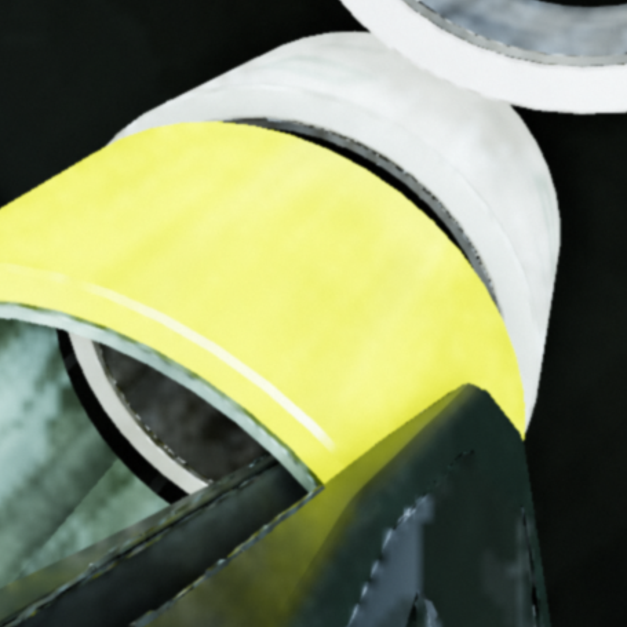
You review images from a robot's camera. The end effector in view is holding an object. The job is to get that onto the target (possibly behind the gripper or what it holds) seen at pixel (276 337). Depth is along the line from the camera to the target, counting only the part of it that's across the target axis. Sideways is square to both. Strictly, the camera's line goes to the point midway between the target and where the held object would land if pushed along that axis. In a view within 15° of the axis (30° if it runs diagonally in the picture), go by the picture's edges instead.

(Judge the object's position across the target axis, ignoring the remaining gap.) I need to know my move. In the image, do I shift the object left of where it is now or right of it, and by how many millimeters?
Left of it, 1 mm
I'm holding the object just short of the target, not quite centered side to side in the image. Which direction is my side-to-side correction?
Leftward.
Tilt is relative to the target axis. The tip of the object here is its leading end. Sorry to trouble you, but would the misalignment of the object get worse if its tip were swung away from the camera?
No
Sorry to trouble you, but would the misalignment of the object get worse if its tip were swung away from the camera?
No
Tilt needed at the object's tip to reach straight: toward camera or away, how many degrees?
Away, 4°
